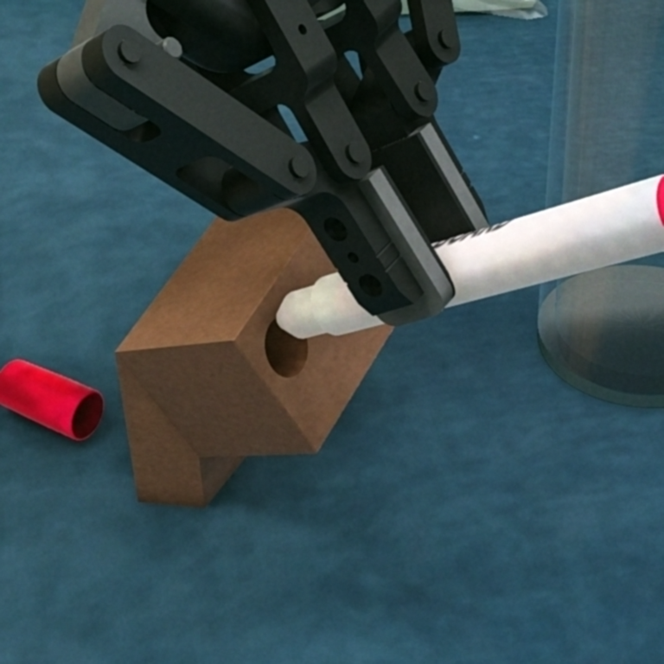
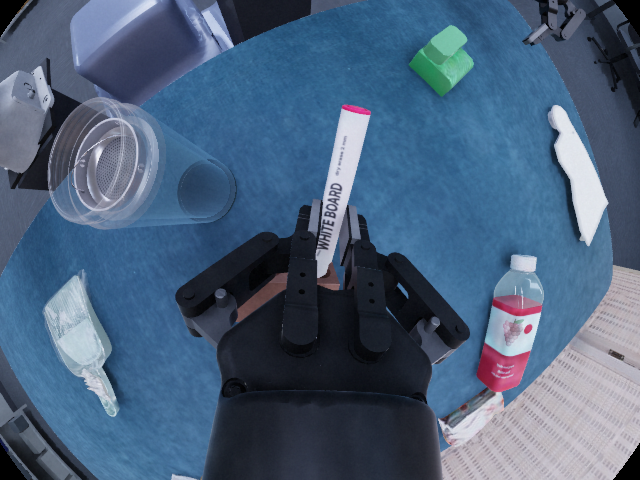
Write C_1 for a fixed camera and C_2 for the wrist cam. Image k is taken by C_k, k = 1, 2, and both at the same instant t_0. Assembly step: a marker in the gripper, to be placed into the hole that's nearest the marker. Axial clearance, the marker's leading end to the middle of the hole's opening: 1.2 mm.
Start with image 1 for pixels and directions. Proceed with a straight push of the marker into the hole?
Not yet. Swing the marker's tail end 6.6° toward the bottom of the picture and 2.8° further from the camera, pivoting on its leading end. Shift the marker 7.5 mm toward the bottom of the picture and 1.0 mm further from the camera. Then slide it straight in.
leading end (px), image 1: x=284, y=318
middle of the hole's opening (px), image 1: x=286, y=346
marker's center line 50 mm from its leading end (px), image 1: x=418, y=281
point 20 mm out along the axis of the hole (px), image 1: x=341, y=341
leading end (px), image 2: x=317, y=275
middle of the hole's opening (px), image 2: x=320, y=271
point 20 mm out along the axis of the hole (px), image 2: x=325, y=251
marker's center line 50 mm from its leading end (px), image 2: x=329, y=224
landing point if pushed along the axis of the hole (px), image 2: x=317, y=276
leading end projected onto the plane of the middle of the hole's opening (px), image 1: x=281, y=319
